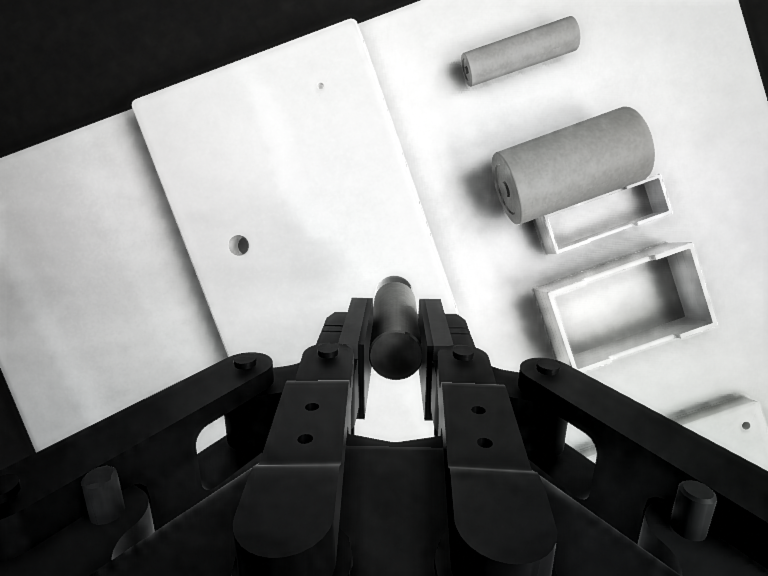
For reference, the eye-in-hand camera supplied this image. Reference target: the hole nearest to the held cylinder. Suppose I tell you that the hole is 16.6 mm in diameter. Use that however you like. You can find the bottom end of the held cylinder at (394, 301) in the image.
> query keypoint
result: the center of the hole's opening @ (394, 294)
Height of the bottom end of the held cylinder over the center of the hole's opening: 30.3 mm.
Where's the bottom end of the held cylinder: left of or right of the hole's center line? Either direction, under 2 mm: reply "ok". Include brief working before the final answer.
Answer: Leading end at (394, 301), hole at (394, 294)
Gap along the axis ≈ 30.3 mm
Pushed straight in, it lands at (393, 294)
Its miss has a component of 0.2 px left
Scale that way ≈ 2.23 px/mm
Offset = 0.2 / 2.23 = 0.1 mm
Answer: ok

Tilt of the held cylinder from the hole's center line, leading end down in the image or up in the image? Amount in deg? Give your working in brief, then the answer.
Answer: Leading end at (394, 301)
30 mm back along its center line: (395, 330)
If it were straight, that would be at (396, 310)
The difference has a component of 20.4 px down in the image
At about 3.04 px/mm, that's 20.4 / 3.04 = 6.7 mm
Its tail end leans asin(6.7 / 30) = 13° that way, so its leading end points up in the image
Answer: up, 13°

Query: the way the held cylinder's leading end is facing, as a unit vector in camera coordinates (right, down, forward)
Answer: [0.01, -0.30, 0.95]

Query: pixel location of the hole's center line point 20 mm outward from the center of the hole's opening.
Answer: (394, 298)

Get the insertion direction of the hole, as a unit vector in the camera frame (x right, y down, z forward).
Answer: [0.01, -0.08, 1.00]

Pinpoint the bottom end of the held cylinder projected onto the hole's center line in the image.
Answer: (395, 301)
